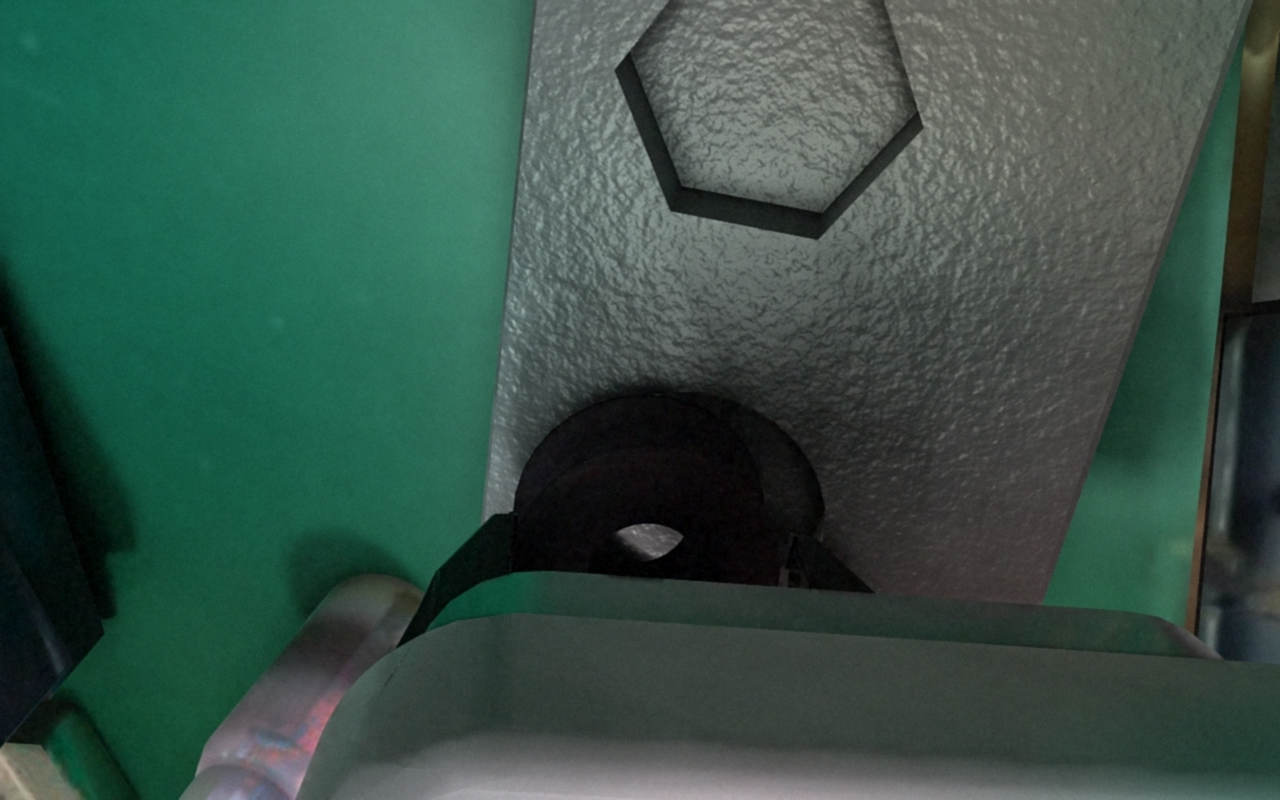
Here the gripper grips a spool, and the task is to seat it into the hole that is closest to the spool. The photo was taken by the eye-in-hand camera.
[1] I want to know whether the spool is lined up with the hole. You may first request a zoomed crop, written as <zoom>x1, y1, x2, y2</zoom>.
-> <zoom>350, 190, 960, 800</zoom>
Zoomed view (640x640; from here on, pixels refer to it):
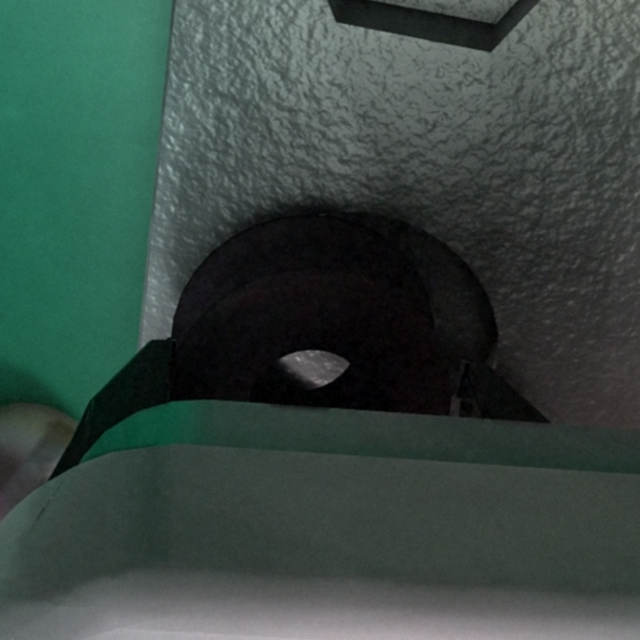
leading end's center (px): [302, 339]
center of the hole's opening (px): [356, 341]
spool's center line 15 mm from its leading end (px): [312, 400]
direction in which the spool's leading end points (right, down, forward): [-0.08, -0.39, 0.92]
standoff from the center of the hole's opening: 5.2 mm
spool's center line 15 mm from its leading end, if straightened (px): [280, 408]
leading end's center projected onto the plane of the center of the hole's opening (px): [309, 318]

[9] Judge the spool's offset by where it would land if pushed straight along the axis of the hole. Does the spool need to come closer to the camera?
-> No.

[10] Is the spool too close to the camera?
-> Yes.

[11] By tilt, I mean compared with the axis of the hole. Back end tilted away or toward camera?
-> toward

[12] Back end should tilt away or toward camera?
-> away

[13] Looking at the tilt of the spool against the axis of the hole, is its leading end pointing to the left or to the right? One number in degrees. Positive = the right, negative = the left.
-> -12.9

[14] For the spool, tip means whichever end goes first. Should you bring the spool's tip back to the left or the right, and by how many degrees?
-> The right, 12.9°
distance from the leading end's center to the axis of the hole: 6.6 mm
